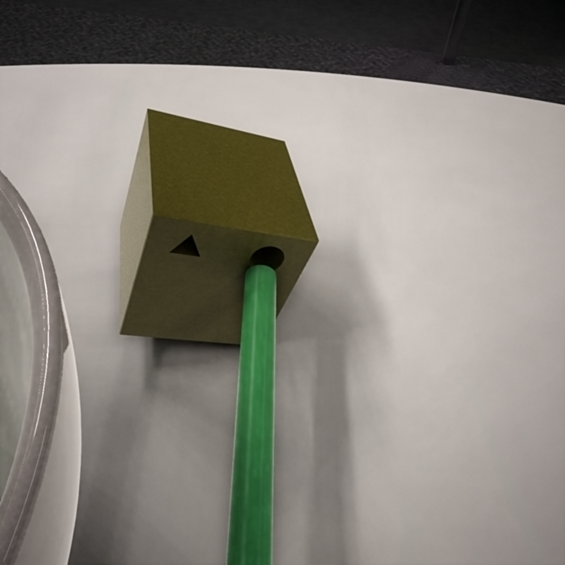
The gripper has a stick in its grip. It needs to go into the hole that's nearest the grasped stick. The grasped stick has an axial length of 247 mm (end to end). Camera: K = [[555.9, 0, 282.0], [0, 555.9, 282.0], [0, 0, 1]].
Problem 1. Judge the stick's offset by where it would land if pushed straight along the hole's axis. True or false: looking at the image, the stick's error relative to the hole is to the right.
False
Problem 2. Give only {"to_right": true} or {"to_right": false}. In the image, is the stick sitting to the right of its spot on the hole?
{"to_right": false}
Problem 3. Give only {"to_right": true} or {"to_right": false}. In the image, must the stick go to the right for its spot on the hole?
{"to_right": true}
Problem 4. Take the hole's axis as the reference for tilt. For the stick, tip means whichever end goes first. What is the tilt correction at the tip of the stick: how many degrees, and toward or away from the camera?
2° toward the camera
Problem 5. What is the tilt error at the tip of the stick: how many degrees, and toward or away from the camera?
2° away from the camera
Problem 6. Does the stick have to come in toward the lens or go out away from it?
in
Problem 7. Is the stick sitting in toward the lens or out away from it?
out
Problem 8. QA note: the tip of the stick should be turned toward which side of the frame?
Left
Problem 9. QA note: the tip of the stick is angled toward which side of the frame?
Right
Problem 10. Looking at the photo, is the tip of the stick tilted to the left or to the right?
To the right.
